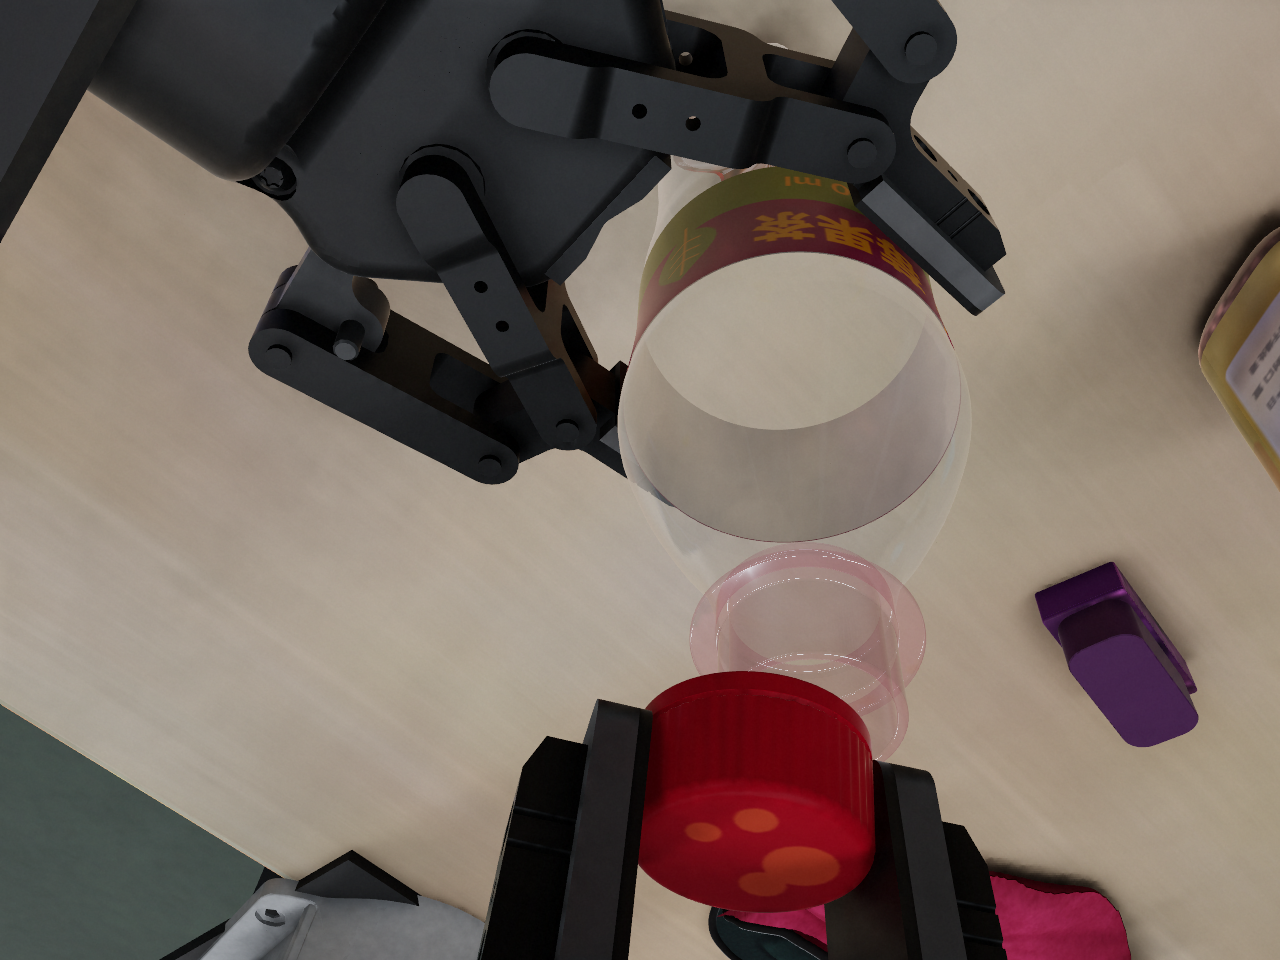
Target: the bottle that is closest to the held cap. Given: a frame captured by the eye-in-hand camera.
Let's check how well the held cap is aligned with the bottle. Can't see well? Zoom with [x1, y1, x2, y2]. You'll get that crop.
[480, 370, 1070, 960]
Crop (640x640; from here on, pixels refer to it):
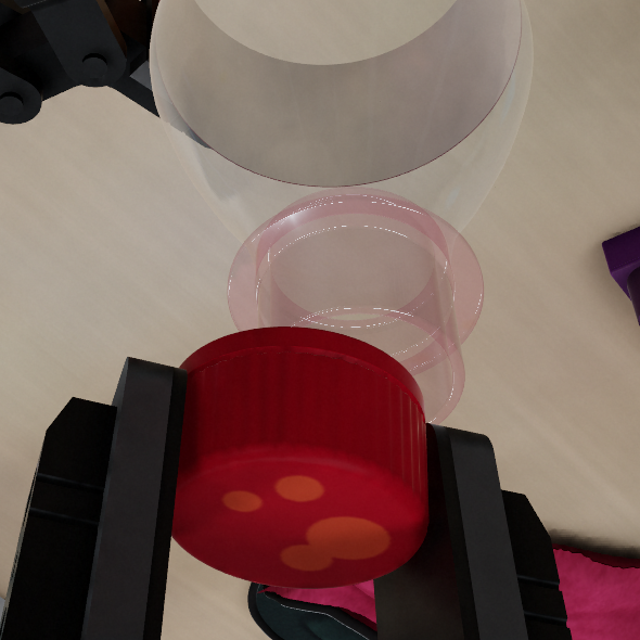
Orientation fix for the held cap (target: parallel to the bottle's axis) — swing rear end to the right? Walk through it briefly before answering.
Leading end at (295, 404)
10 mm back along its center line: (292, 481)
If it were straight, that would be at (294, 474)
The difference has a component of 2.9 px to the left
At about 9.16 px/mm, that's 2.9 / 9.16 = 0.3 mm
Its rear end leans asin(0.3 / 10) = 2° that way, so its leading end points to the right
Answer: Yes
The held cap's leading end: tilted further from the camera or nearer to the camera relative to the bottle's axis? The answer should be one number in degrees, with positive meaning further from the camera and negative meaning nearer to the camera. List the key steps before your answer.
If it were straight, the held cap would be seen about 49° from end-on
It's seen about 56° from end-on
Its rear end leans 56 - 49 = 7° further from the camera, so its leading end points nearer to the camera
Answer: -7
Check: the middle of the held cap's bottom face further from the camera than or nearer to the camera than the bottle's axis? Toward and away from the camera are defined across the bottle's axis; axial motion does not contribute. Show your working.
Leading end at (295, 404), bottle at (360, 382)
Gap along the axis ≈ 5.3 mm
Pushed straight on, it lands at (296, 370)
Its miss has a component of 11.7 px nearer to the camera
Scale that way ≈ 5.78 px/mm
Offset = 11.7 / 5.78 = 2.0 mm
Answer: Nearer
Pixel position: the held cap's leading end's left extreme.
(170, 399)
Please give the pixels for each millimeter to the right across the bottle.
8.4
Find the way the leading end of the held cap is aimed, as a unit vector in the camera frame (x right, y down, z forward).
[0.11, -0.67, 0.73]
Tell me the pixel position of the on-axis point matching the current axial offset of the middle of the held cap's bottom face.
(361, 417)
